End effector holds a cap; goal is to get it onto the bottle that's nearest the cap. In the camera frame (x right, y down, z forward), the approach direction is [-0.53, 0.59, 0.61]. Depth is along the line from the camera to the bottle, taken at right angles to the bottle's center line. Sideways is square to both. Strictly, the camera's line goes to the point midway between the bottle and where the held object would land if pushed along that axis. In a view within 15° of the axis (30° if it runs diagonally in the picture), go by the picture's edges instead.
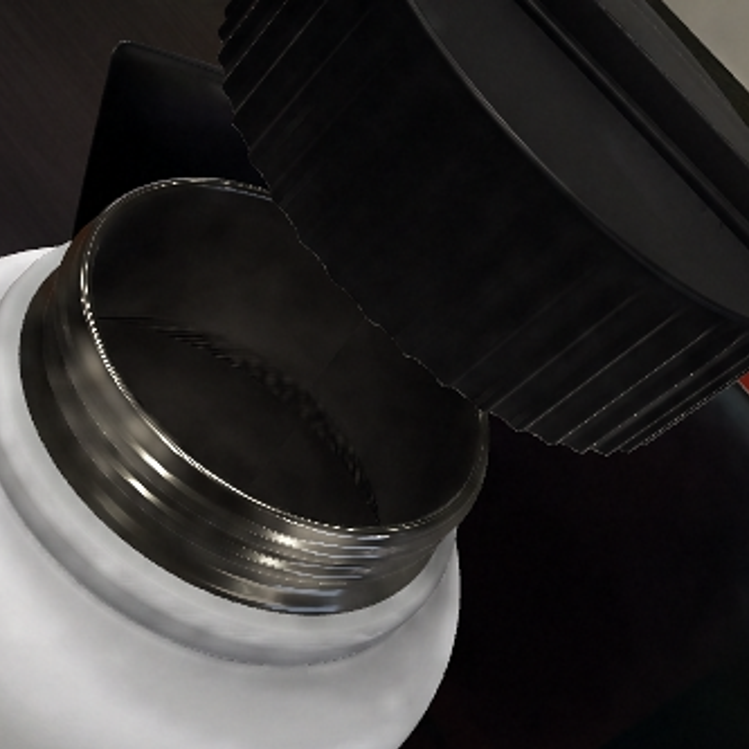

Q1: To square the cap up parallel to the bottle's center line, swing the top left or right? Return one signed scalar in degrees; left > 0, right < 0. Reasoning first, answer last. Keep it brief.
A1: Bottom at (462, 208)
30 mm back along its center line: (656, 22)
If it were straight, that would be at (623, 3)
The difference has a component of 37.9 px right
At about 9.79 px/mm, that's 37.9 / 9.79 = 3.9 mm
Its top leans asin(3.9 / 30) = 7° that way, so its bottom points left
Final answer: 7
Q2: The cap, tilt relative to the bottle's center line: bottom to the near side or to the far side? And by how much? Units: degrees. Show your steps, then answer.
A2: If it were straight, the cap would be seen about 61° from end-on
It's seen about 66° from end-on
Its top leans 66 - 61 = 5° to the far side, so its bottom points to the near side
Final answer: 5° to the near side
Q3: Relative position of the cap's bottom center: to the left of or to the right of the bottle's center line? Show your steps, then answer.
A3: Bottom at (462, 208), bottle at (300, 342)
Gap along the axis ≈ 27.0 mm
Pushed straight on, it lands at (346, 355)
Its miss has a component of 44.4 px right
Scale that way ≈ 8.0 px/mm
Offset = 44.4 / 8.0 = 5.6 mm
Final answer: Right
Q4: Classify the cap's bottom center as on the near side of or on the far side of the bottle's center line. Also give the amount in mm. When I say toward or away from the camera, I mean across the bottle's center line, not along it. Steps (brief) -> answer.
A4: Bottom at (462, 208), bottle at (300, 342)
Gap along the axis ≈ 27.0 mm
Pushed straight on, it lands at (346, 355)
Its miss has a component of 17.8 px to the far side
Scale that way ≈ 4.85 px/mm
Offset = 17.8 / 4.85 = 3.7 mm
Final answer: 3.7 mm to the far side
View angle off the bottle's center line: 52°
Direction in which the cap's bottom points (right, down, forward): [-0.65, 0.56, 0.52]
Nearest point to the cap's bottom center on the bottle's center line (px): (413, 190)
